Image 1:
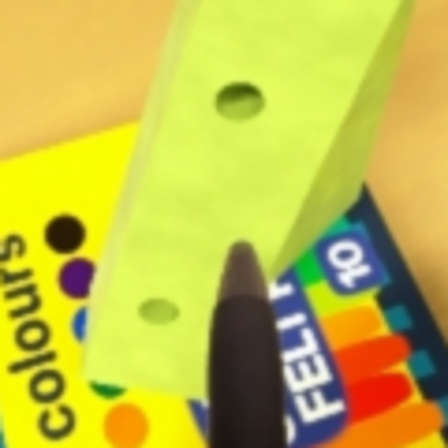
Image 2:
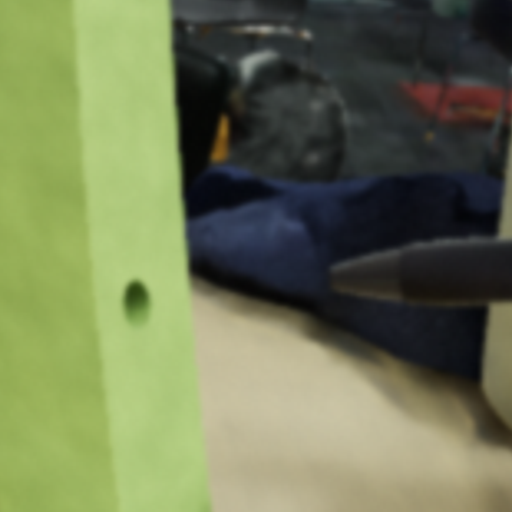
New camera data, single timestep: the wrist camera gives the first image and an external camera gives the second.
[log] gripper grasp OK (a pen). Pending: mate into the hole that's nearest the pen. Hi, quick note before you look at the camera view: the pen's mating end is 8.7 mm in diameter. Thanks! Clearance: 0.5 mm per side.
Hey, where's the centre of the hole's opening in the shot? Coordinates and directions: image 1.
[239, 102]

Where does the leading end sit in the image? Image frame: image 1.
[241, 247]

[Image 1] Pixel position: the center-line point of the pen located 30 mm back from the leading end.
[245, 405]

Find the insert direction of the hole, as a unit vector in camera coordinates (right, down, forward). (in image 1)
[0.02, -0.68, 0.73]

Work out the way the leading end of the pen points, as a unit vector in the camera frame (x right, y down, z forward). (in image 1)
[0.02, -0.68, 0.74]

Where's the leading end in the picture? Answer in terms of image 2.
[331, 278]

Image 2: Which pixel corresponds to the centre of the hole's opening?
[137, 305]

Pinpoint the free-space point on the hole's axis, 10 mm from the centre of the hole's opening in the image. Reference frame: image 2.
[181, 301]

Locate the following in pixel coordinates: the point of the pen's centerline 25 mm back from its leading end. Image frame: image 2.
[469, 271]

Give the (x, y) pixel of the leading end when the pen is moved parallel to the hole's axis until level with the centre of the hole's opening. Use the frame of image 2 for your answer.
[132, 291]

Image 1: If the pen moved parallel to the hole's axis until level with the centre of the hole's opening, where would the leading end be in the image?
[237, 90]
